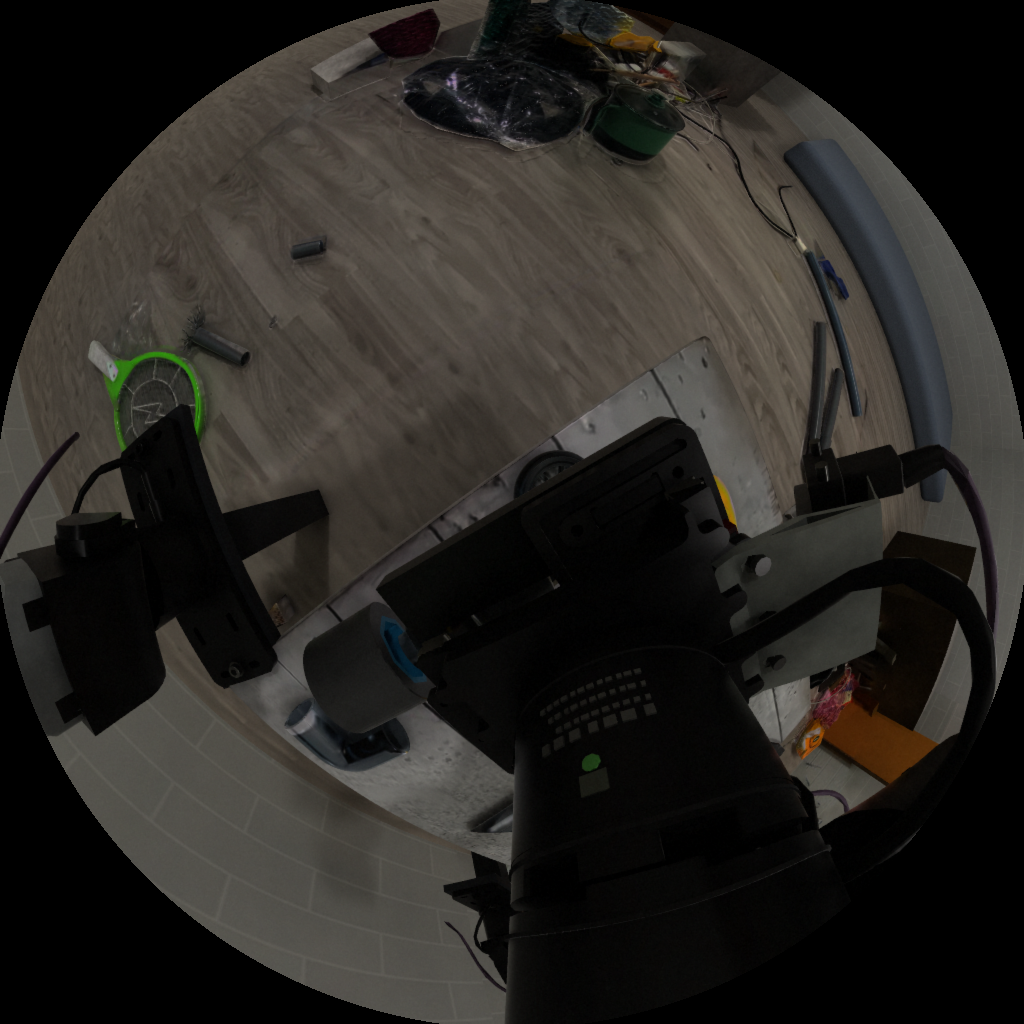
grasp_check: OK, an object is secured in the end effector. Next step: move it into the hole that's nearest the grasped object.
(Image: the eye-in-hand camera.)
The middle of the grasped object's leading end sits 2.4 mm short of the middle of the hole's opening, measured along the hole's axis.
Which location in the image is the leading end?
x=411, y=652

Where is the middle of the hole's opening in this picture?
x=404, y=649

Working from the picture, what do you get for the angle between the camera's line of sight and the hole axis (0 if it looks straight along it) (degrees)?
70.5

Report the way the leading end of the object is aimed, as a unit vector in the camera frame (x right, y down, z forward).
[-0.79, 0.58, -0.17]

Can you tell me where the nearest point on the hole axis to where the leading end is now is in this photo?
x=407, y=647

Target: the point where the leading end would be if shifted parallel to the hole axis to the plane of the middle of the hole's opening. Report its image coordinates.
x=407, y=655
